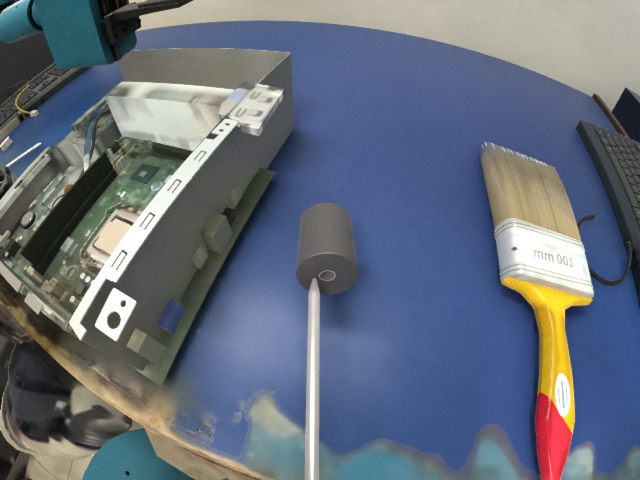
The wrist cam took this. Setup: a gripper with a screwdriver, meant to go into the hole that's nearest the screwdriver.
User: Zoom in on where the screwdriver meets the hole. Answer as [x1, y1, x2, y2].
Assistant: [270, 230, 370, 330]
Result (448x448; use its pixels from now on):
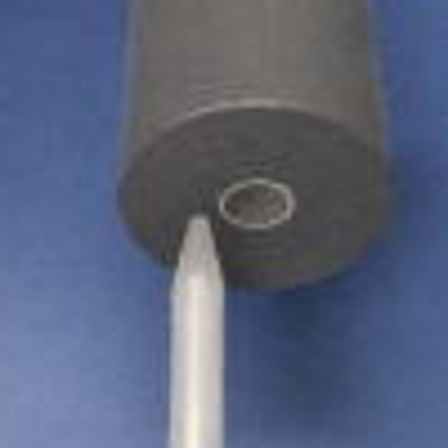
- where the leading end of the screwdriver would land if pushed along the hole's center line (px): (199, 202)
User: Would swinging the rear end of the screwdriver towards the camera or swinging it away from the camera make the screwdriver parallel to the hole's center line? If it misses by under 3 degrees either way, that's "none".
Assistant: towards
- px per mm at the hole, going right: 7.7
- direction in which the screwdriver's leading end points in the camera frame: [0.01, -0.72, 0.69]
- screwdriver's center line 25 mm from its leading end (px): (194, 388)
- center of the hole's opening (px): (256, 204)
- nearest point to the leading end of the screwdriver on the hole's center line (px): (257, 221)
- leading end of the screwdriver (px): (199, 218)
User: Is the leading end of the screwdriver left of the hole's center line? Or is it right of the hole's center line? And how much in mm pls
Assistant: left, 7 mm
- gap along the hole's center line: 3 mm
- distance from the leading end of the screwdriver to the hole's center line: 7 mm
